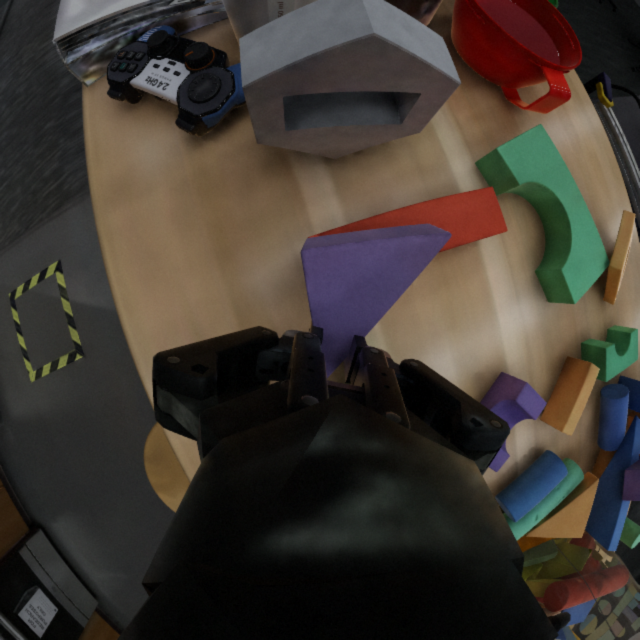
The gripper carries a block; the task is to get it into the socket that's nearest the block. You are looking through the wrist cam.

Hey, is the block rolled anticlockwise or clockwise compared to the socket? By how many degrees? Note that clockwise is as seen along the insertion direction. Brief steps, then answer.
Across its leading end, its midline runs from (303, 243) to (439, 227)
Matched to the socket, that would run from (302, 245) to (435, 225)
So it's rolled about 9° anticlockwise
=> 9° anticlockwise
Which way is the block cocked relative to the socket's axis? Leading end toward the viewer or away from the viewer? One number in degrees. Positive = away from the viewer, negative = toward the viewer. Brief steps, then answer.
If it were straight, the block would be seen about 82° from end-on
It's seen about 99° from end-on
Its tail end leans 99 - 82 = 17° away from the viewer, so its leading end points toward the viewer
=> -17
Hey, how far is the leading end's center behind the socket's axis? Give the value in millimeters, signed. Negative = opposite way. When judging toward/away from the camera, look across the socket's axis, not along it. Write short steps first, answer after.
Leading end at (372, 233), socket at (349, 110)
Gap along the axis ≈ 76.1 mm
Pushed straight in, it lands at (349, 110)
Its miss has a component of 0.0 px toward the viewer
Scale that way ≈ 0.84 px/mm
Offset = 0.0 / 0.84 = 0.0 mm
=> 0.0
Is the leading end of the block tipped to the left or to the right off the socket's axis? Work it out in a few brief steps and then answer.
Leading end at (372, 233)
50 mm back along its center line: (381, 319)
If it were straight, that would be at (385, 327)
The difference has a component of 3.3 px to the left
At about 1.79 px/mm, that's 3.3 / 1.79 = 1.8 mm
Its tail end leans asin(1.8 / 50) = 2° that way, so its leading end points to the right
=> right
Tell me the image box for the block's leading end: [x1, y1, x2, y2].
[299, 222, 452, 250]
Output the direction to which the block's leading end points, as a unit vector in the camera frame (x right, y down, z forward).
[-0.15, -0.91, -0.39]
